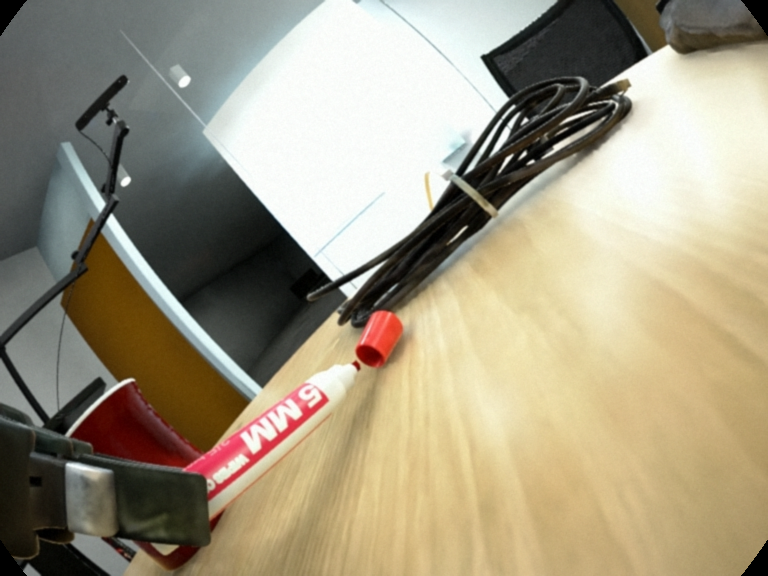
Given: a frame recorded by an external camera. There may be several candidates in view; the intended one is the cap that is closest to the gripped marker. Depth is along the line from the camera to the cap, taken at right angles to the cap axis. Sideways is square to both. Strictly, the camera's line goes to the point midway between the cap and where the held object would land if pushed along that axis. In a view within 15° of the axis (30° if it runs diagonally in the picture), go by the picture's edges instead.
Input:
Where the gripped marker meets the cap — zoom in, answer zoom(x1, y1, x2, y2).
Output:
zoom(320, 320, 420, 420)
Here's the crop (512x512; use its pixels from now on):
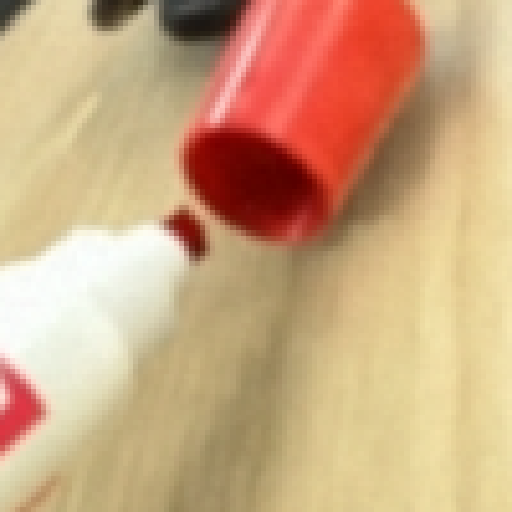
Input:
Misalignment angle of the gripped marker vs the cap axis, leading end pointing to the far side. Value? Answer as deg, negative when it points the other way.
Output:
6
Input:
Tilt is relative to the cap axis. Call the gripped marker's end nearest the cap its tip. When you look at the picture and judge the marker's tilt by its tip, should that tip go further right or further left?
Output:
The tip should go further left.
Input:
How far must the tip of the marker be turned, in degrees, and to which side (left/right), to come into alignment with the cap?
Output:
14 degrees, left
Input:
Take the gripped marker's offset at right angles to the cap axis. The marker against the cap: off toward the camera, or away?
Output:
away
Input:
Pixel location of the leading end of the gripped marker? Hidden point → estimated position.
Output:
[197, 218]
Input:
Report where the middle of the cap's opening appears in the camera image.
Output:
[254, 186]
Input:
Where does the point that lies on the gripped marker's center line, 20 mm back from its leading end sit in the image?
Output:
[58, 336]
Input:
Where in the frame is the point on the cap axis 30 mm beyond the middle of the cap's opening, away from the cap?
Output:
[110, 442]
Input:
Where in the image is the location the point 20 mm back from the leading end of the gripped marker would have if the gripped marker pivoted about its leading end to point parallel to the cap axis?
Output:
[100, 384]
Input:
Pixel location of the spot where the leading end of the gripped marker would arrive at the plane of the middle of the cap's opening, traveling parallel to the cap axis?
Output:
[215, 188]
